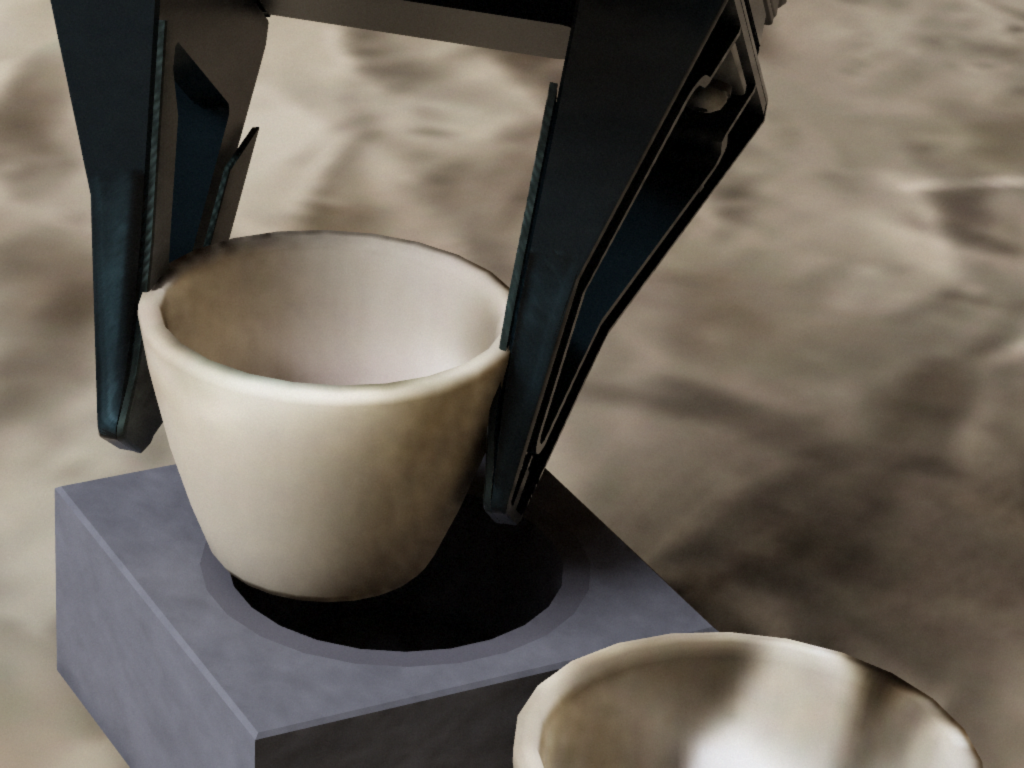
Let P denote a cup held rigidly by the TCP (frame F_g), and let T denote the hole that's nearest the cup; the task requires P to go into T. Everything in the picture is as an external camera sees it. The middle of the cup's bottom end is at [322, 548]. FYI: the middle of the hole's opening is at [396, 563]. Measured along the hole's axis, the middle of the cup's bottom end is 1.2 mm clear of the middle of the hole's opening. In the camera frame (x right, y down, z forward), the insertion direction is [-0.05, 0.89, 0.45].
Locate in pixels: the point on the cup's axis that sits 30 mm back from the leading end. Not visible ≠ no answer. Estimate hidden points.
[329, 366]

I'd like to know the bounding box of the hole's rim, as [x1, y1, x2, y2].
[227, 483, 563, 651]

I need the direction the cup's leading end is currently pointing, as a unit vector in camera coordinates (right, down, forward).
[-0.06, 0.89, 0.45]

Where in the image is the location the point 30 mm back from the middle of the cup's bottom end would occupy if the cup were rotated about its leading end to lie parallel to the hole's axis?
[327, 366]

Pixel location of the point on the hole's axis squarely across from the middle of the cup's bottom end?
[396, 556]

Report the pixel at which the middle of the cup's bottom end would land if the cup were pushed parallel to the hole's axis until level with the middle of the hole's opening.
[321, 555]

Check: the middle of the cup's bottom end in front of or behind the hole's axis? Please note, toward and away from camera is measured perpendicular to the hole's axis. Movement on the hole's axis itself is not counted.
Behind

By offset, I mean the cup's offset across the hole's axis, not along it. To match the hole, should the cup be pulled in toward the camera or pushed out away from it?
Pulled in

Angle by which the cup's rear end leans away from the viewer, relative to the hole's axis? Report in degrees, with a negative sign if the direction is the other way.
0

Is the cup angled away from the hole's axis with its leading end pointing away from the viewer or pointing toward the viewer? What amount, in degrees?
0°

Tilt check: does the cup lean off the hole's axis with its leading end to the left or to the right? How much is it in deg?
Left, 1°

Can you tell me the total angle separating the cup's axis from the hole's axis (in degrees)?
1°
